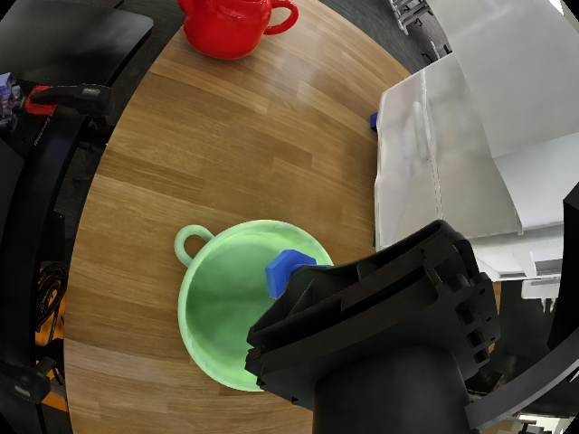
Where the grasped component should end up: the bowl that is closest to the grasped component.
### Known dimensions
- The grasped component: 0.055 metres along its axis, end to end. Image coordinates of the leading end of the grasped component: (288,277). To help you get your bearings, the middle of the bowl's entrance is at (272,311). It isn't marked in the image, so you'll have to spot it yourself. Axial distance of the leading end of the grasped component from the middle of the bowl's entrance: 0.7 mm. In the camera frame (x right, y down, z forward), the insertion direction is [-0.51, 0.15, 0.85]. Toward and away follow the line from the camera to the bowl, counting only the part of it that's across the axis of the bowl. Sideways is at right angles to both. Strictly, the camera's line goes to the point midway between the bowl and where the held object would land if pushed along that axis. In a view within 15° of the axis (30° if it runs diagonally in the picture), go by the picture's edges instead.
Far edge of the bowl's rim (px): (335,323)
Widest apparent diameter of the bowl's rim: 164 px
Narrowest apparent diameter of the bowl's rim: 150 px
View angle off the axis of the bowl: 29°
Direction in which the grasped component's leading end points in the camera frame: [-0.52, 0.15, 0.84]
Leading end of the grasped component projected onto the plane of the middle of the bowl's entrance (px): (288,277)
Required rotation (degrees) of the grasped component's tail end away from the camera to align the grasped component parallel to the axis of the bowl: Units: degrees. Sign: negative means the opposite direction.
-1
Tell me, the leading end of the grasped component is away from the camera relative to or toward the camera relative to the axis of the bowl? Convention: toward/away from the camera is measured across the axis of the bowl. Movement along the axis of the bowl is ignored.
Away
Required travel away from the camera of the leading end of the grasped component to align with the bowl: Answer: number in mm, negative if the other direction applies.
-6.7
